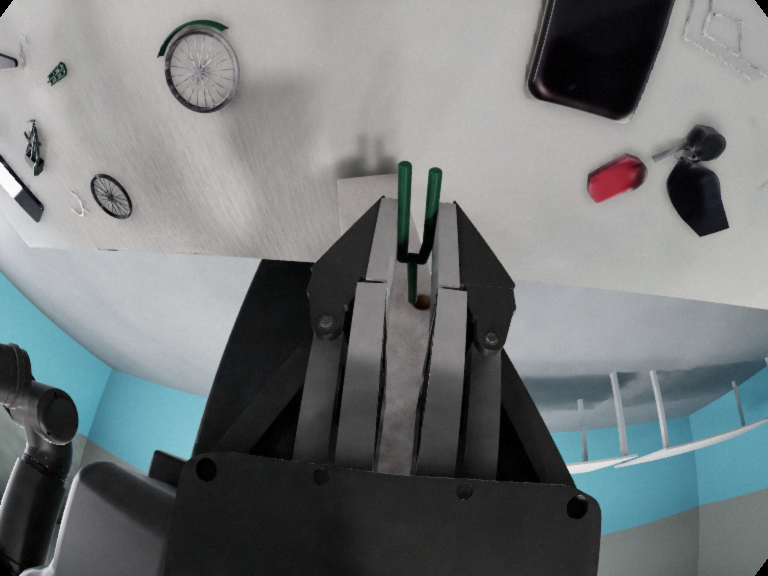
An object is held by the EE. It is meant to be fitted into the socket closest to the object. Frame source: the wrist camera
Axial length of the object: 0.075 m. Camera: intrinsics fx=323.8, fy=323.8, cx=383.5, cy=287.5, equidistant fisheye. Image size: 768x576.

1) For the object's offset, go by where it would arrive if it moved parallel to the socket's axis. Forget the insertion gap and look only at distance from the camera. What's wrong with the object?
Too close to the camera.

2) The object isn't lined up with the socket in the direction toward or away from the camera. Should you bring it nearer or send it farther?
Farther

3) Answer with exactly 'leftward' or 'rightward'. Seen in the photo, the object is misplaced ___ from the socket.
leftward

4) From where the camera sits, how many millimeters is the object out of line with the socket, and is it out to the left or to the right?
4.8 mm, to the left

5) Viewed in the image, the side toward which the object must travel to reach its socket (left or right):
Right
